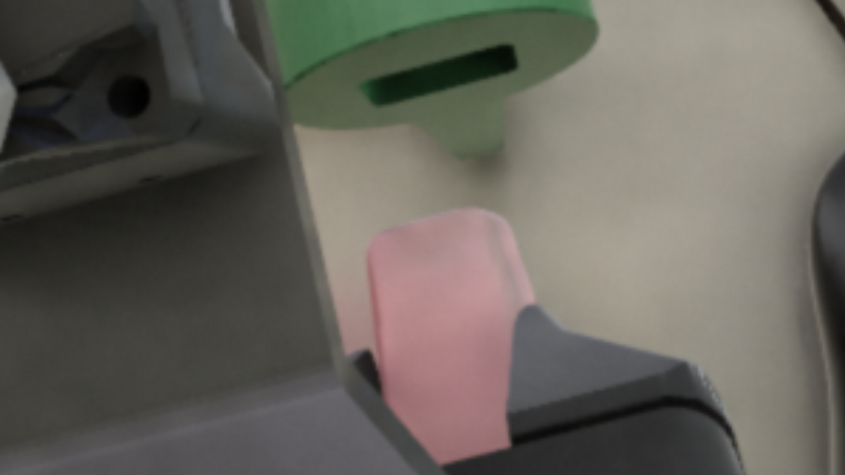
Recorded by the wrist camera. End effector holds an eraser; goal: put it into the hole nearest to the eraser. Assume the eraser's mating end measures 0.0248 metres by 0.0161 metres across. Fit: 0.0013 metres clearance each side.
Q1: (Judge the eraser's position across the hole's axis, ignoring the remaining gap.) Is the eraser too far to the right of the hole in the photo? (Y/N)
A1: N
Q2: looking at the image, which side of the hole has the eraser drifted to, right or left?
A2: left
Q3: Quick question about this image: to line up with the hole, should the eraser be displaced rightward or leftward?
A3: It should be displaced rightward.
